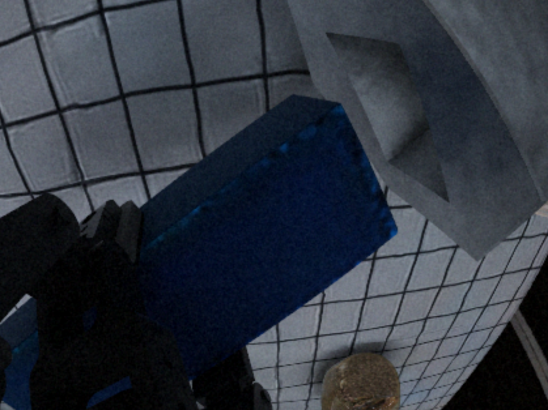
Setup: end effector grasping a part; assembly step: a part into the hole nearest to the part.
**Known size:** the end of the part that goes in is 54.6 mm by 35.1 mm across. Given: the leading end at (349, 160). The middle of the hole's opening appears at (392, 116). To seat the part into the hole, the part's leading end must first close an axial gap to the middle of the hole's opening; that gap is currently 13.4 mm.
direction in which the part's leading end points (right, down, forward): [0.80, -0.59, -0.11]
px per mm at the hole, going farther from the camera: 1.3
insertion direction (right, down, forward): [0.79, -0.58, -0.18]
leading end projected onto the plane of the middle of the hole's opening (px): (377, 140)

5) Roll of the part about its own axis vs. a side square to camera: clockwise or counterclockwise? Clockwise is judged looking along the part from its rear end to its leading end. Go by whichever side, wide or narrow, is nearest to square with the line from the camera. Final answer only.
clockwise

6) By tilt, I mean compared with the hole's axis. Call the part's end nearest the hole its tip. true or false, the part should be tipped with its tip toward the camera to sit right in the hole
true

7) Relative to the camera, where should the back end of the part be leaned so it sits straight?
Away from the camera

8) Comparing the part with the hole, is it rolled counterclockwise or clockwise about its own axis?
counterclockwise

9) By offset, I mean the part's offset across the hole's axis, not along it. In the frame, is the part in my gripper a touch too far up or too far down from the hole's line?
down

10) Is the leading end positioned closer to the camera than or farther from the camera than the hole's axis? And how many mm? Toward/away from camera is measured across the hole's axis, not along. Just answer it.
farther, 24.9 mm
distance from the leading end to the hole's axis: 25.1 mm
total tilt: 4°
